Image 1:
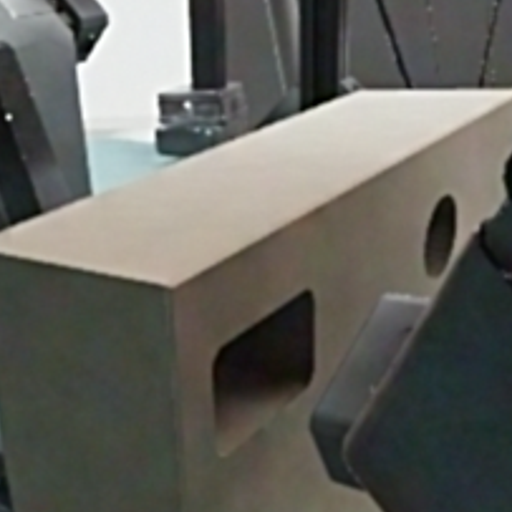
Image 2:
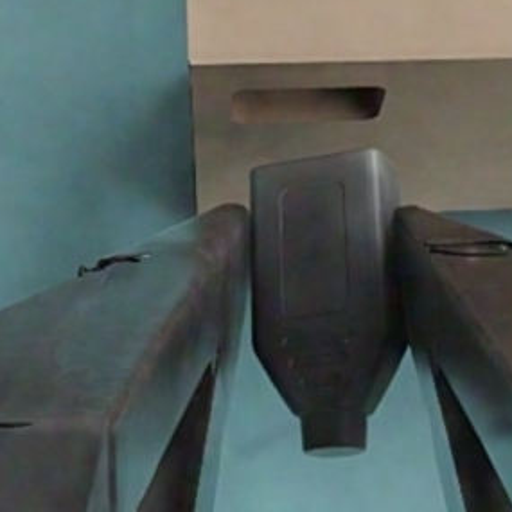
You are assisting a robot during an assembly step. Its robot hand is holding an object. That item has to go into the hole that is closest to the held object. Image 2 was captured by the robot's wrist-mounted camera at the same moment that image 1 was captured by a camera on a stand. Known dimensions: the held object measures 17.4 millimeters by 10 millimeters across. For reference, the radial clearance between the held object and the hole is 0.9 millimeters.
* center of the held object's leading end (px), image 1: [354, 385]
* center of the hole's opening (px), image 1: [268, 369]
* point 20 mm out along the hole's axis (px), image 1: [481, 424]
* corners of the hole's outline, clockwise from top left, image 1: [210, 353], [314, 283], [314, 382], [217, 464]
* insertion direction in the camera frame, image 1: [-0.71, -0.18, 0.68]
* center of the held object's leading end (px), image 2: [324, 166]
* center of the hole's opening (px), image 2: [307, 105]
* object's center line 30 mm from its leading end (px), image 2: [333, 407]
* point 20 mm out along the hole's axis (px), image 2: [315, 258]
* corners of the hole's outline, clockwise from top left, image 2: [232, 89], [387, 86], [377, 119], [231, 123]
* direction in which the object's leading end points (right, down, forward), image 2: [-0.05, -0.91, 0.42]
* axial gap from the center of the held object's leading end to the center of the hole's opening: 8.2 mm
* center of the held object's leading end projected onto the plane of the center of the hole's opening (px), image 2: [320, 106]
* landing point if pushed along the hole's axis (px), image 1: [277, 365]

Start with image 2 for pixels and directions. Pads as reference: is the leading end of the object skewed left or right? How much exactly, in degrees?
0 degrees

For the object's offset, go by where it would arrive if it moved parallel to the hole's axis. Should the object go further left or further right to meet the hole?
left

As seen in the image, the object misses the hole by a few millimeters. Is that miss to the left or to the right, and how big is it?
To the right, 1.7 mm

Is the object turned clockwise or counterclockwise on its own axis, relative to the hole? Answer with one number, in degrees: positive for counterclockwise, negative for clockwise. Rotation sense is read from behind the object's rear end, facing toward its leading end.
25

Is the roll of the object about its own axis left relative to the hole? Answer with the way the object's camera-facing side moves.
yes

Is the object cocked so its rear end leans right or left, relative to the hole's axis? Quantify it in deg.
left, 1 degree

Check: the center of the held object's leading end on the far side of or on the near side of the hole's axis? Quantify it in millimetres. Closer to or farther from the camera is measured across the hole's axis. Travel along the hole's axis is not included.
far side, 0.5 mm

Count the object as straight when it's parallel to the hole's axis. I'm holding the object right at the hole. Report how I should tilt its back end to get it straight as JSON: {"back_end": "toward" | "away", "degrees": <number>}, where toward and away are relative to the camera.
{"back_end": "away", "degrees": 3}

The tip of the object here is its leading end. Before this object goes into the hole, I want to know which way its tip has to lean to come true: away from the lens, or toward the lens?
Toward the lens

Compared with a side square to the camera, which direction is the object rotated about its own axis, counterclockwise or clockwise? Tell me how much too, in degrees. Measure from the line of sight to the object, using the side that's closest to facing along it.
counterclockwise, 20 degrees
